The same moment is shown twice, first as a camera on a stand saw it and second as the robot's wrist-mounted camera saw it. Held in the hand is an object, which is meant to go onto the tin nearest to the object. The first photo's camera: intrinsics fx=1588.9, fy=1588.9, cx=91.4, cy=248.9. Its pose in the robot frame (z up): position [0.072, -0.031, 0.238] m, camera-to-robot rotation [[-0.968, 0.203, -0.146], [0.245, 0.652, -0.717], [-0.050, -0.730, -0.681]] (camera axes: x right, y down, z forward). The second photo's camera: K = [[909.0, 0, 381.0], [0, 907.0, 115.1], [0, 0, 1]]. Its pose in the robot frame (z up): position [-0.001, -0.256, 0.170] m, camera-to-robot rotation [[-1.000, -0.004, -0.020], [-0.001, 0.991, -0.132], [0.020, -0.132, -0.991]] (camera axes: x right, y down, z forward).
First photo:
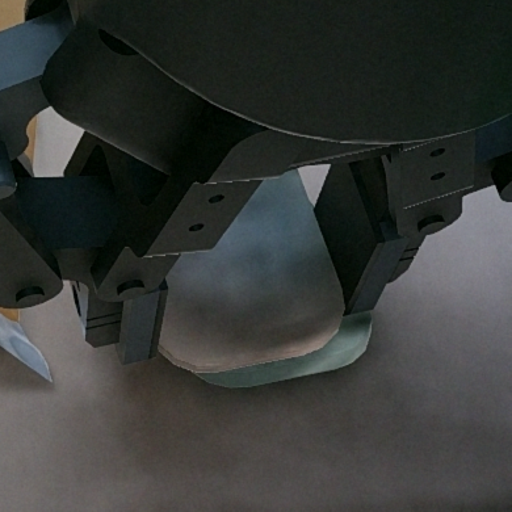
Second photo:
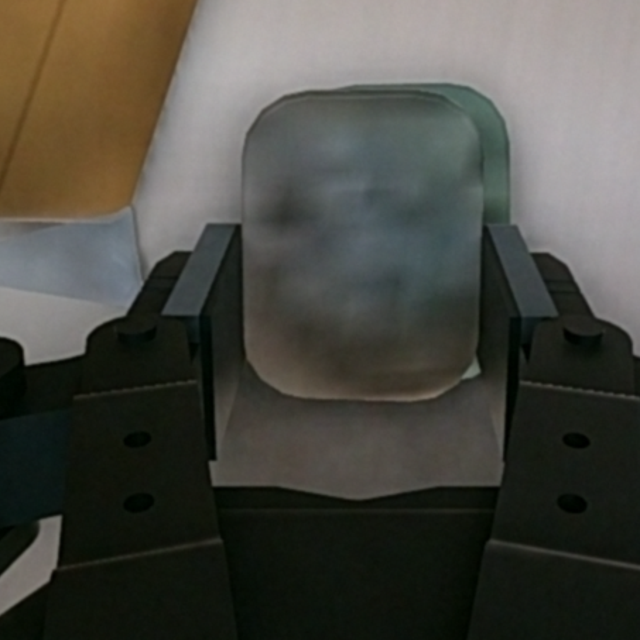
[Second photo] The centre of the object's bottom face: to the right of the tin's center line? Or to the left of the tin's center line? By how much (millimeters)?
7.3 mm left

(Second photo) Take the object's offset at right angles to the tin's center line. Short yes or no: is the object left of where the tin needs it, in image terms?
Yes

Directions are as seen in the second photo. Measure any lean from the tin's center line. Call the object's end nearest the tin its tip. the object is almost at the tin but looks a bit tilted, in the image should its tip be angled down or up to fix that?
its tip should be angled down.

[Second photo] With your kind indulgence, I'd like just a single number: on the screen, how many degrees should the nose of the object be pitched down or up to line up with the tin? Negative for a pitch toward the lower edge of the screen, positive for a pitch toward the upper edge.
-18.5°

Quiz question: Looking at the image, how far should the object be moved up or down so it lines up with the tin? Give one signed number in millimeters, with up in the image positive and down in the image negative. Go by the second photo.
+2.6 mm

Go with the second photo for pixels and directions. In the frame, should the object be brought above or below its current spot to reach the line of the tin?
Above

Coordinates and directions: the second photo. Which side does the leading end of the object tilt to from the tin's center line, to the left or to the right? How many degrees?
0.4° right
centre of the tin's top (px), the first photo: [252, 271]
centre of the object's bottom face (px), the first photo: [223, 249]
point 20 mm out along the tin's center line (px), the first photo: [254, 199]
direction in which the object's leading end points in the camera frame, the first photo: [-0.02, 0.48, 0.87]
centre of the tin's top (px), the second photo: [402, 228]
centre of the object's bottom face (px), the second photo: [361, 244]
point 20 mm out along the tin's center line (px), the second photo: [407, 227]
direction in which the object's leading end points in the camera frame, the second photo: [-0.01, -0.19, 0.98]
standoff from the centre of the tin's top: 10.5 mm
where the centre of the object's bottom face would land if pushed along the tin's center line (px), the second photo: [361, 243]
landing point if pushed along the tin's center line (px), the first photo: [222, 286]

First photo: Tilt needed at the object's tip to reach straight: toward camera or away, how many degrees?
Toward, 17.7°
